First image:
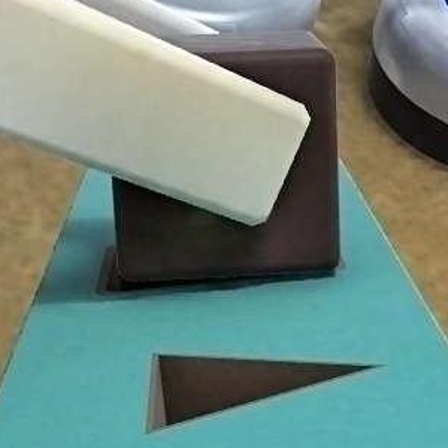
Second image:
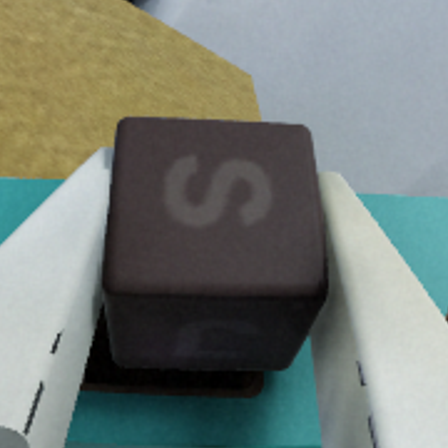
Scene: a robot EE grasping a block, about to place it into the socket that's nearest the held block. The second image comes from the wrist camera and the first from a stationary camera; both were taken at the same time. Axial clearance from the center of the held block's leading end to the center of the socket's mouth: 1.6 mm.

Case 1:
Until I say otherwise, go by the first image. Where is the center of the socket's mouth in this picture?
(219, 256)
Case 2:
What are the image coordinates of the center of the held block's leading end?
(226, 255)
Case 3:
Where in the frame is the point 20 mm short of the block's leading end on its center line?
(220, 122)
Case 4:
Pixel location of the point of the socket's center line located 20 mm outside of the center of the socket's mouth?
(205, 128)
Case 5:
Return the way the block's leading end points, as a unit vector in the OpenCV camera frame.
[0.03, 0.96, 0.27]
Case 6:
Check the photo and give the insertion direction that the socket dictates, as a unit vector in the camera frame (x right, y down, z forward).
[0.09, 0.96, 0.26]
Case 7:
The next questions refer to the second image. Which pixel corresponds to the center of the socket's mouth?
(165, 300)
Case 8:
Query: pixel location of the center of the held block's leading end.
(202, 293)
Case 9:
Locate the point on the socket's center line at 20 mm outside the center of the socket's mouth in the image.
(165, 252)
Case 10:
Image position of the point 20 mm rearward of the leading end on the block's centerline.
(211, 237)
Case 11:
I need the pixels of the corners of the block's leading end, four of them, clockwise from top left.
(123, 220), (279, 225), (290, 373), (113, 369)
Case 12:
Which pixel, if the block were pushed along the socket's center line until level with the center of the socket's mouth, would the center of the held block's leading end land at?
(201, 296)
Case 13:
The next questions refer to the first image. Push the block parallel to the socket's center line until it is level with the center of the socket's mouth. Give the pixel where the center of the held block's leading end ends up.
(227, 265)
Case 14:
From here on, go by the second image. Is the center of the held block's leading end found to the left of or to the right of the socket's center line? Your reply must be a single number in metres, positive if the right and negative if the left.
0.0068
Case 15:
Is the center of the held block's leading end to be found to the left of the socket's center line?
No
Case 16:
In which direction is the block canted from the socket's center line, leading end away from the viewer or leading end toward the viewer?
Toward
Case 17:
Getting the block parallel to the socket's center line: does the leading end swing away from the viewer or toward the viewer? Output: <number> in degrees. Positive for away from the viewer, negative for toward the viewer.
3
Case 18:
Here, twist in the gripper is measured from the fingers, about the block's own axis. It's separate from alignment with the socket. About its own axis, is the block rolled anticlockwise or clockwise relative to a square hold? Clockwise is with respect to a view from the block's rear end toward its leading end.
Anticlockwise
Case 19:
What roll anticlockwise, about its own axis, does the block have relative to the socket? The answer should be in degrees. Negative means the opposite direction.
1
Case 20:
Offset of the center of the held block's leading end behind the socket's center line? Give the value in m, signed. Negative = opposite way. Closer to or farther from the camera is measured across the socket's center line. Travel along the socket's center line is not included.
0.0014
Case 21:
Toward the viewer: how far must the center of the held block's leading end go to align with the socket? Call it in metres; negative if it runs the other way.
0.0014
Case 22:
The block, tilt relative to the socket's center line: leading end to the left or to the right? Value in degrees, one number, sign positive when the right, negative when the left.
-1
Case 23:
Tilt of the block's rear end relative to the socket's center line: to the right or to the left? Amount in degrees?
1° right
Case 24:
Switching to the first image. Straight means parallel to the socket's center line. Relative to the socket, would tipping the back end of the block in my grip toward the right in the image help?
No
